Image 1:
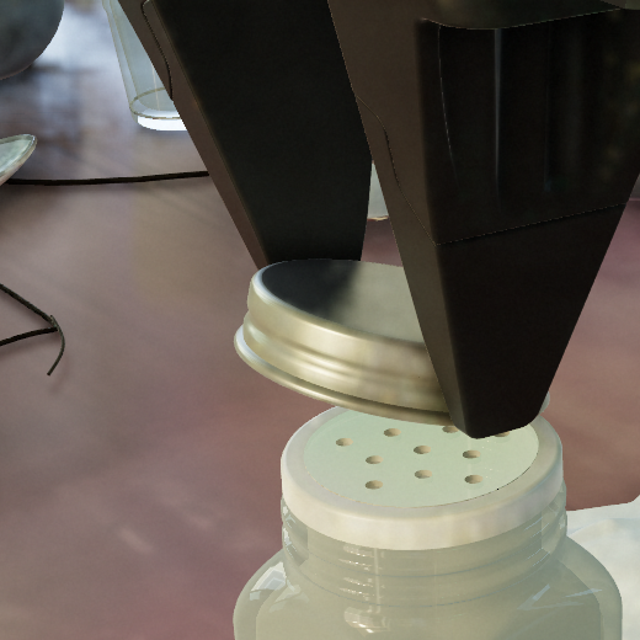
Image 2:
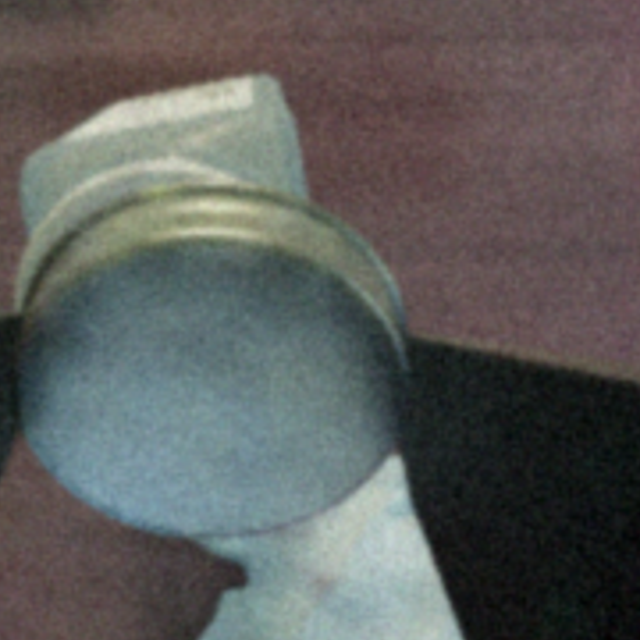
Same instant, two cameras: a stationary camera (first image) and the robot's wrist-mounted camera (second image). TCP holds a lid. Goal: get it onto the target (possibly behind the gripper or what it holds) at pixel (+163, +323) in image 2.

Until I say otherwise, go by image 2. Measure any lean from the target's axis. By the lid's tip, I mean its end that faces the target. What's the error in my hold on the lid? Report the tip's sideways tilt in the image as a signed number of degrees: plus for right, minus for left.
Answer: -3.4°

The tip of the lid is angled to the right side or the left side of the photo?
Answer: It is angled to the left side.

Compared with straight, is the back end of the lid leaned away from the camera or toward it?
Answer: Away from the camera

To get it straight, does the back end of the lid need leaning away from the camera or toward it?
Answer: Toward the camera

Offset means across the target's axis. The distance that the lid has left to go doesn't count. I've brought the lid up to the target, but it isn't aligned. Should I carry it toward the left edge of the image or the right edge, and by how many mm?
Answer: The left edge, 6.6 mm

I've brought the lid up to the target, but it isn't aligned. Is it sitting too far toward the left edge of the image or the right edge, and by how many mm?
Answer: The right edge, 6.6 mm

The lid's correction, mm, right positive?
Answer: -6.6 mm

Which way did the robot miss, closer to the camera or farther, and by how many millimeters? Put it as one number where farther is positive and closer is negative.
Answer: -1.4 mm

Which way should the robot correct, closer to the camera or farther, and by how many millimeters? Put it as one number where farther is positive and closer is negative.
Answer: +1.4 mm

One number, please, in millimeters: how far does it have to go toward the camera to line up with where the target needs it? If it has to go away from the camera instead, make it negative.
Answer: -1.4 mm
